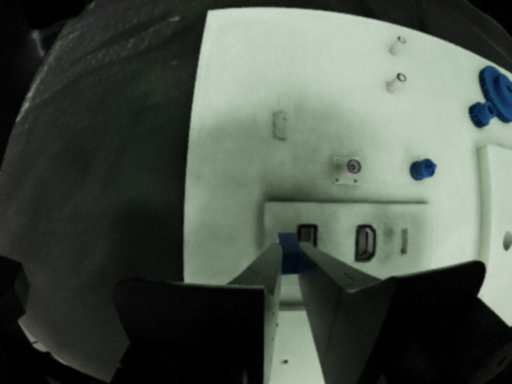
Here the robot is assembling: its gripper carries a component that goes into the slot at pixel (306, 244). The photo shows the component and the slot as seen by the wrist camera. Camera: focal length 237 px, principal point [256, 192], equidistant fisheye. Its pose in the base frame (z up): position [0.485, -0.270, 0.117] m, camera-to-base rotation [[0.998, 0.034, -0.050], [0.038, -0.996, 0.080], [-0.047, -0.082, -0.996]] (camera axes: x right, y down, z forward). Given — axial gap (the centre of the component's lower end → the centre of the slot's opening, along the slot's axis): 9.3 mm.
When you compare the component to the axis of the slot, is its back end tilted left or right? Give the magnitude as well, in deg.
Right, 1°

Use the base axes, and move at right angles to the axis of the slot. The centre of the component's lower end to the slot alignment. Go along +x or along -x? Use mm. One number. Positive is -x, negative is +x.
-13

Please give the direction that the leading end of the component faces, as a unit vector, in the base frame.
[-0.02, 0.11, -0.99]

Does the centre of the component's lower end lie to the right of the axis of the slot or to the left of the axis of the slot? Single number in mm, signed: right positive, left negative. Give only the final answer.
-13

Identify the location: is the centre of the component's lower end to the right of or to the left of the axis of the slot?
Left

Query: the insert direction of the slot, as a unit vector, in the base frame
[0.00, 0.00, -1.00]

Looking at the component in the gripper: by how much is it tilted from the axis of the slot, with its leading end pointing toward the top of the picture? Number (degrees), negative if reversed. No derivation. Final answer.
+6

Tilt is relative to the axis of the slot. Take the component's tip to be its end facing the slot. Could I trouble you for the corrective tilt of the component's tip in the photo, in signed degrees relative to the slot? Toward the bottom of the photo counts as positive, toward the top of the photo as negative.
+6°

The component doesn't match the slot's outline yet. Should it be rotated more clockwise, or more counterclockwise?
It should be rotated more clockwise.

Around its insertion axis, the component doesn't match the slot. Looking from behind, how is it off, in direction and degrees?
Counter-clockwise by 3°
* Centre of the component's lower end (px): [285, 247]
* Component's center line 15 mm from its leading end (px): [287, 255]
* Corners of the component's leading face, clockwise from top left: [279, 231], [290, 230], [290, 263], [279, 264]
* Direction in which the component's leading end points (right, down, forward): [0.03, -0.03, 1.00]
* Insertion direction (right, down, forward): [0.05, 0.08, 1.00]
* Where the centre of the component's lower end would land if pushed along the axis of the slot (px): [283, 245]
